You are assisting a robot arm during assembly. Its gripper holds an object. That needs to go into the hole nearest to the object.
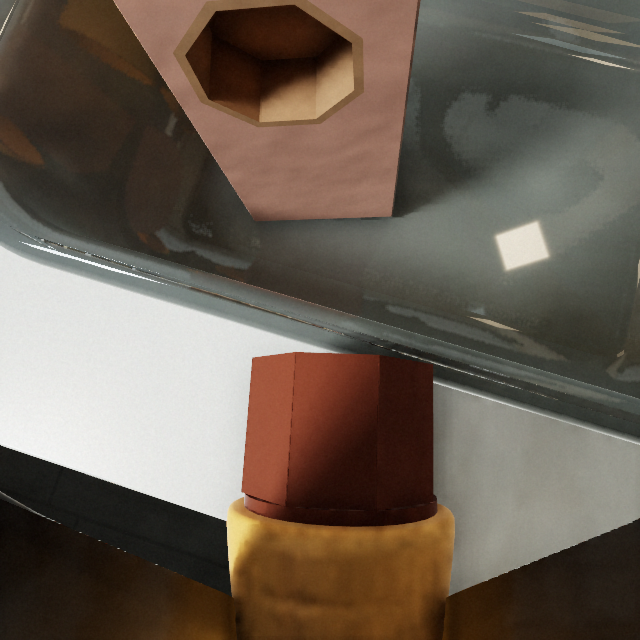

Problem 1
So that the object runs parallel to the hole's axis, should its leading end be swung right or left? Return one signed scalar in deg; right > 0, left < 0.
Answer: -1.1
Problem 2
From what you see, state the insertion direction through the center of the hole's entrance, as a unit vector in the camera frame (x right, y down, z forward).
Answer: [0.01, -0.99, 0.17]
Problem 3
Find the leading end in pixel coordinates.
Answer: (342, 362)
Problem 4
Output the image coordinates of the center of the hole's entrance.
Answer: (273, 73)
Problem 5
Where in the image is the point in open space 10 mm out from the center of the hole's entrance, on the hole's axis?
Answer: (272, 119)
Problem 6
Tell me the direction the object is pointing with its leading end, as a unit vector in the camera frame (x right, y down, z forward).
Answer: [0.02, -0.98, 0.21]
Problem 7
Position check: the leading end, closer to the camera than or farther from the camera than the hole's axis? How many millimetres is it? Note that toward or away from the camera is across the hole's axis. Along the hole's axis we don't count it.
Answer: 1.1 mm closer
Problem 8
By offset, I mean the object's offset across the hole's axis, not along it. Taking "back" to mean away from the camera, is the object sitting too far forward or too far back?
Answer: too far forward
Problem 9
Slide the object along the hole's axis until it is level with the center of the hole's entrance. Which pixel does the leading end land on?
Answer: (342, 71)
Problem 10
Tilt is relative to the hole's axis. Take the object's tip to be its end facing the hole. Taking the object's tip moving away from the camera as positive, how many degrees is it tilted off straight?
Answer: 2.1°
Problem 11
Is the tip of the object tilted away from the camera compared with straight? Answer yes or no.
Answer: yes
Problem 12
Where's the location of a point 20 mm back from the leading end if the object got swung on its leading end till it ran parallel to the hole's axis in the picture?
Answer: (342, 481)
